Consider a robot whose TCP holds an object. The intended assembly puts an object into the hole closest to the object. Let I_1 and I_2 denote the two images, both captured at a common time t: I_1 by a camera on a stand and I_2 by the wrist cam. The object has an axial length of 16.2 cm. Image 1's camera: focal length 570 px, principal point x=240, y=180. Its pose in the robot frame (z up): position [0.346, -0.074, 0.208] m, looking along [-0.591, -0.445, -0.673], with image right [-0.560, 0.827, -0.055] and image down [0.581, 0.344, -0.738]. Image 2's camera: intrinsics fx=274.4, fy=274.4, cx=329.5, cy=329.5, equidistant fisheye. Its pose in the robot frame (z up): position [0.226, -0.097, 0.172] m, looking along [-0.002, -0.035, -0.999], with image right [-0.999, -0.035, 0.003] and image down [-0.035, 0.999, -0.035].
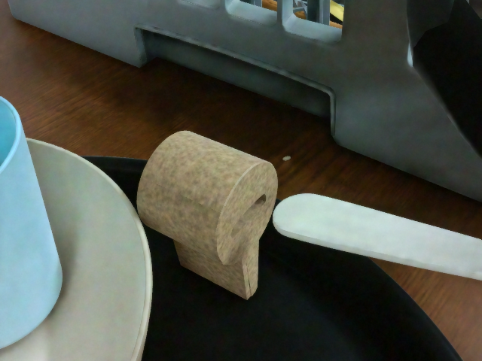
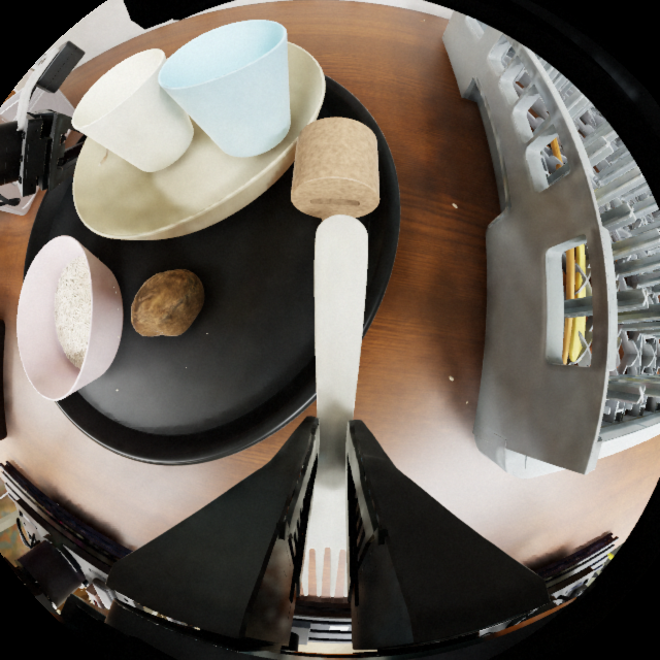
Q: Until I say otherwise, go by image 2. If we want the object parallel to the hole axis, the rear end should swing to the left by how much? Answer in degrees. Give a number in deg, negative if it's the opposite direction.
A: -1
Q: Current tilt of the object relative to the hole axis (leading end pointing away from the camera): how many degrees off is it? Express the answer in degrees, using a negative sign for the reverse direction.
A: 10
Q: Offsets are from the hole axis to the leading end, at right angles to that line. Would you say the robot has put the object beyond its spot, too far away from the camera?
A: No
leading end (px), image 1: x=277, y=207
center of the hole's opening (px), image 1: x=249, y=214
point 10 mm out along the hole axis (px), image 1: x=271, y=224
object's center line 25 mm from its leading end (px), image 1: x=338, y=224
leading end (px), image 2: x=342, y=215
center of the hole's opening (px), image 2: x=335, y=201
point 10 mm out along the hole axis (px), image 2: x=334, y=220
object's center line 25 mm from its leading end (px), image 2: x=340, y=265
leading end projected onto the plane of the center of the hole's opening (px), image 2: x=343, y=195
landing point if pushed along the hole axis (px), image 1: x=253, y=196
